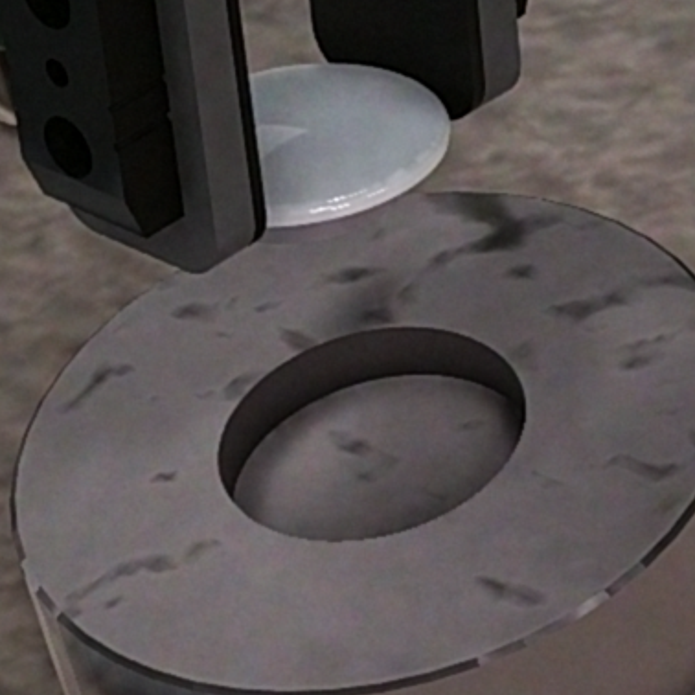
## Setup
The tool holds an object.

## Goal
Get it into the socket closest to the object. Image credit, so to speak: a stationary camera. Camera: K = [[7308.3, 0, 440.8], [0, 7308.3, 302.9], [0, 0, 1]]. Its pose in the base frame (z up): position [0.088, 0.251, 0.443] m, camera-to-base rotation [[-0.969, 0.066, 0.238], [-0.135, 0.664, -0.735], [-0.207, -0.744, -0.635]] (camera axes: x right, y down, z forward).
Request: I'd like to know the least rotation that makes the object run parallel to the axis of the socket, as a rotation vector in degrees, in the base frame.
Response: [-12, 3, 0]

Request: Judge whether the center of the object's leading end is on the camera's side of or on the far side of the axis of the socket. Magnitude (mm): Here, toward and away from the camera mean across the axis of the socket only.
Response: 15.5 mm to the far side

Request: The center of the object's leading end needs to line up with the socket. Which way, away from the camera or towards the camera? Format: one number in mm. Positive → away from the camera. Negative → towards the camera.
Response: -15.5

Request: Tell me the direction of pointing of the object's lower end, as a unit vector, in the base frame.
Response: [0.05, 0.20, -0.98]

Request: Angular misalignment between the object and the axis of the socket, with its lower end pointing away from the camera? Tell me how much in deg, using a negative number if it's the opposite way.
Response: -10

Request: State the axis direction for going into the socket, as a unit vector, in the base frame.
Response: [0.00, 0.00, -1.00]

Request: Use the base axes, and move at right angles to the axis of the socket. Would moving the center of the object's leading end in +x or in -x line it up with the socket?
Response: -x

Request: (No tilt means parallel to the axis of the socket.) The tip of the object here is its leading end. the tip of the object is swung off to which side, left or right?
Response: left

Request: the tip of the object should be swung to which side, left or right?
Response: right
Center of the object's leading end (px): (304, 194)
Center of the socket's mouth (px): (371, 432)
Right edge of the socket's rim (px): (523, 388)
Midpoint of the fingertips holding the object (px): (287, 95)
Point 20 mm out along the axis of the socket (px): (326, 276)
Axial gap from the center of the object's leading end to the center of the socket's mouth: 18.0 mm
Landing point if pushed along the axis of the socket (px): (344, 333)
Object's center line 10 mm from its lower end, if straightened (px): (281, 115)
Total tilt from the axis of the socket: 12°
